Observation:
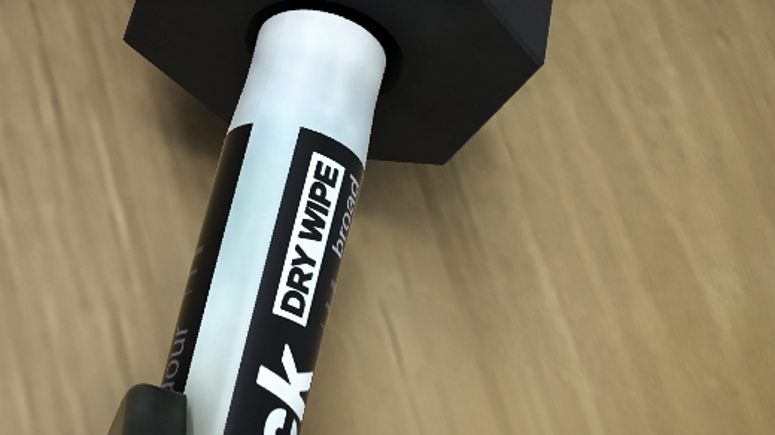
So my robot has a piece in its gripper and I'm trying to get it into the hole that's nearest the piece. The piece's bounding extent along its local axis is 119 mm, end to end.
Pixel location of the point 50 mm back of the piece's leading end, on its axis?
(239,380)
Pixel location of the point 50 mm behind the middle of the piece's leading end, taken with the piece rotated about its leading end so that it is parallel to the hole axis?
(241,370)
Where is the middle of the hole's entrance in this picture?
(323,54)
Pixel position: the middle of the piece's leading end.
(322,47)
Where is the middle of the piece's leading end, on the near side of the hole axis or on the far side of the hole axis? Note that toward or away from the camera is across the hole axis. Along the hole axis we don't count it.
near side
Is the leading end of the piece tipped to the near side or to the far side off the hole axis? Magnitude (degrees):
near side, 5°
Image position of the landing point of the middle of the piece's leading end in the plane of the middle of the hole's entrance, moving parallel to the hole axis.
(328,27)
